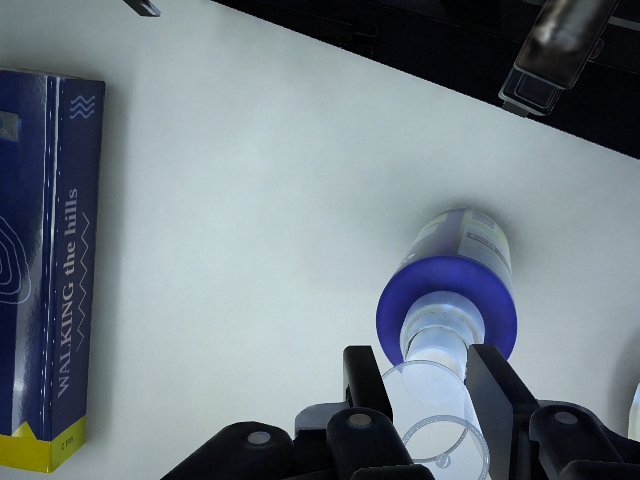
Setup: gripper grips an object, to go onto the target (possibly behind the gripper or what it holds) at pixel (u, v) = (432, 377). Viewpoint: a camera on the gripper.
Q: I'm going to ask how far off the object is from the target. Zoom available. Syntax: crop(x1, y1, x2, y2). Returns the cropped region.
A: crop(280, 220, 540, 480)
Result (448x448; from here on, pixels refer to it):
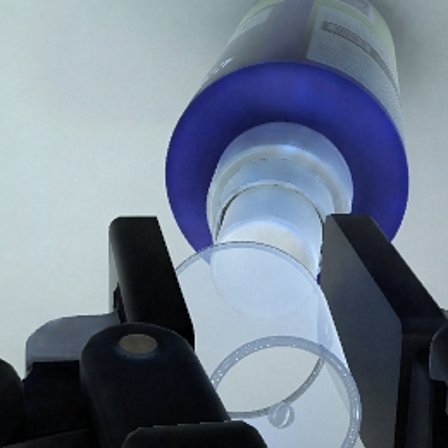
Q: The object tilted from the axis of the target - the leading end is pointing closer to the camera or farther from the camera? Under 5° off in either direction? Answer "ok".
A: farther
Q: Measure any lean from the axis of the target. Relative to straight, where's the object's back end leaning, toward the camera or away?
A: It's leaning toward the camera.
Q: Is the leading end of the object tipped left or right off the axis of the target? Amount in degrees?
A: left, 13°
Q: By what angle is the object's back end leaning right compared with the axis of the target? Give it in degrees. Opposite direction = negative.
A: 13
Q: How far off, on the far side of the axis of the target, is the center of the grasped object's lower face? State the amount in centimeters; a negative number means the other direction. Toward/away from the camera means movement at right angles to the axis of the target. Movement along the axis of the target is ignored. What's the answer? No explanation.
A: -0.20
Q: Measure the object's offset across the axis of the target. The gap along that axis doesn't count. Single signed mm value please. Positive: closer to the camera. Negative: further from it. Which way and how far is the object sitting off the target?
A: 2.0
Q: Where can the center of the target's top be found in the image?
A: [262, 272]
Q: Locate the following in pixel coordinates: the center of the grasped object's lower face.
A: [239, 329]
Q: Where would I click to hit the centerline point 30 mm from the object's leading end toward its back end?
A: [279, 410]
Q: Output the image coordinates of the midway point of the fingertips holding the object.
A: [235, 274]
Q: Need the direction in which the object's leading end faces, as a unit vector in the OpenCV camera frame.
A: [-0.01, -0.07, 1.00]
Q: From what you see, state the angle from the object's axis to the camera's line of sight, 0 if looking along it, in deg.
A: 20°
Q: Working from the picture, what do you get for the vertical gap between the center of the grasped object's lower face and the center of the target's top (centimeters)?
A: 2.83 cm
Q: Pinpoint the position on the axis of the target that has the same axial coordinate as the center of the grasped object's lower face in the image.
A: [245, 344]
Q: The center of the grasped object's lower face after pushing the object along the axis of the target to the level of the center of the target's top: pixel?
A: [257, 258]
